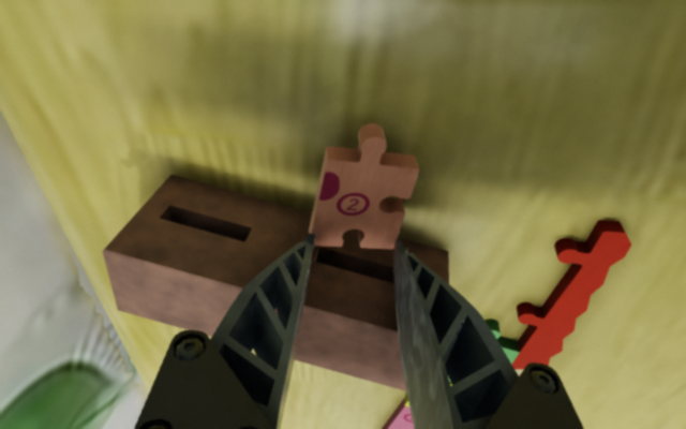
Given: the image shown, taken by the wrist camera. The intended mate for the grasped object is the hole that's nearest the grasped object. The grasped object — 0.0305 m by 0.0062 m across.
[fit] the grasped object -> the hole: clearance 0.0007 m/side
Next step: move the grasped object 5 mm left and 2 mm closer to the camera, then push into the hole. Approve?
Not yet. That move goes the wrong way. Swing the grasped object's back end 6° farther from the camera, pivoting on its leading end. Roll it 17° clockwise, as seen from its back end. Move the grasped object 5 mm right and 2 mm closer to the camera. Then slide it straight in.

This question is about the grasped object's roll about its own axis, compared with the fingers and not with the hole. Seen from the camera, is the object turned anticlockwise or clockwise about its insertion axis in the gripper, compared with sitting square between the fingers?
Anticlockwise

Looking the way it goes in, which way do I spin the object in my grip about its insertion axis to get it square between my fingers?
Clockwise
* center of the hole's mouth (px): (358,265)
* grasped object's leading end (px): (351,240)
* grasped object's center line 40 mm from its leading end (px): (379,153)
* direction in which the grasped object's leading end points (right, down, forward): [-0.19, 0.67, 0.72]
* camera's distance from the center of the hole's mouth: 15.2 cm
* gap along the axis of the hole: 9 mm
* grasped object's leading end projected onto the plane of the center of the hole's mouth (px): (346,256)
